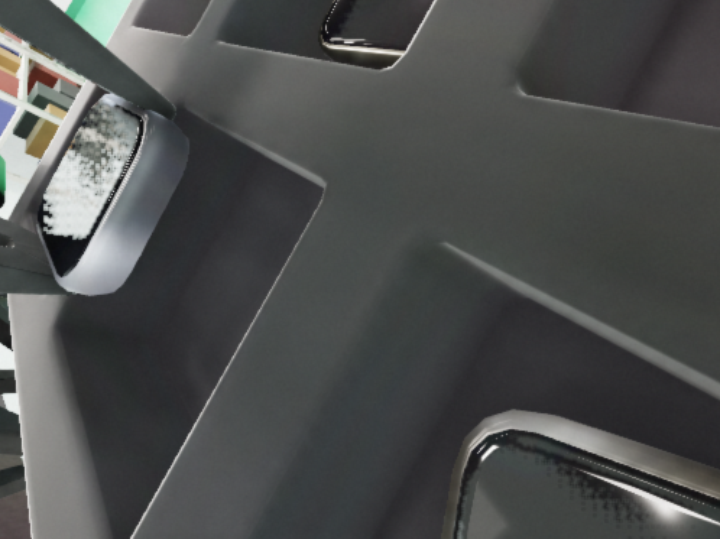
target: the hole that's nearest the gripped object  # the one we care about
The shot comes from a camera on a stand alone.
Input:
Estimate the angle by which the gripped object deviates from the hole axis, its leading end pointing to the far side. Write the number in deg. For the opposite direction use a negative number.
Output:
0
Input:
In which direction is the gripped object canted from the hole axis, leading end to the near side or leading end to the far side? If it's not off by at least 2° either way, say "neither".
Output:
neither
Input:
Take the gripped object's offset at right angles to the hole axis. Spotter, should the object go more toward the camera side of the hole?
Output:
Yes
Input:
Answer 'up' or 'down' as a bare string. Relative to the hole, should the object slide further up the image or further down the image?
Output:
down
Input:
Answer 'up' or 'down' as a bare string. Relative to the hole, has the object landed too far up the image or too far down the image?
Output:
up
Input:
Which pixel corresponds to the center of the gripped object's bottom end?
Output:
[132, 195]
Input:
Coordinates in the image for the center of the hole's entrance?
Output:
[153, 274]
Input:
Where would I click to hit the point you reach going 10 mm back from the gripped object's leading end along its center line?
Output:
[88, 178]
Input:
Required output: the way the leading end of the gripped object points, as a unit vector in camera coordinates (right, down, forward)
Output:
[0.67, 0.36, 0.65]
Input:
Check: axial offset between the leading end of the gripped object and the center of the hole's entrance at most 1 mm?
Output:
yes
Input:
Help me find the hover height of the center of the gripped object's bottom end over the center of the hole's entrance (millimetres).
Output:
0.9 mm
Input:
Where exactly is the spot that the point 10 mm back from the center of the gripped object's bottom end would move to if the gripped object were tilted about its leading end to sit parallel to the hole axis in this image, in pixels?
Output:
[88, 177]
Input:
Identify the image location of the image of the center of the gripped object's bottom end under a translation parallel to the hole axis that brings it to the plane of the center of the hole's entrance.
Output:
[136, 196]
